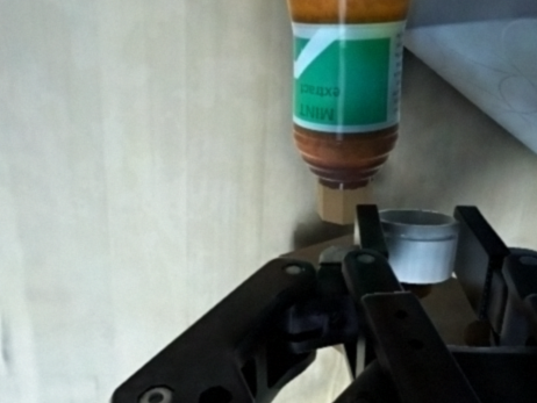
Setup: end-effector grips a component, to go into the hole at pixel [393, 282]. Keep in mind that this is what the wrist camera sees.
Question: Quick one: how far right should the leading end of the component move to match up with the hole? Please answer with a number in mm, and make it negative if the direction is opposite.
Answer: -6.0
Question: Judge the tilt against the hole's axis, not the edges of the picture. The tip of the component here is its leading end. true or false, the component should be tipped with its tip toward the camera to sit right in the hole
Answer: false
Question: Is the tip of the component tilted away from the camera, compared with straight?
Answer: No
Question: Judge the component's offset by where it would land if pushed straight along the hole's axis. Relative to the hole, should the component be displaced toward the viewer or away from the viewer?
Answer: Away from the viewer
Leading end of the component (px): [411, 272]
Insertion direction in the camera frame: [0.01, 0.95, 0.33]
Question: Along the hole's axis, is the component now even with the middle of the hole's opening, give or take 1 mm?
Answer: No
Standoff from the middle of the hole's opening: 14.5 mm
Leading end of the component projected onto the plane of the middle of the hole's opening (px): [408, 308]
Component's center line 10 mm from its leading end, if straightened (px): [413, 245]
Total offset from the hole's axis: 20.1 mm
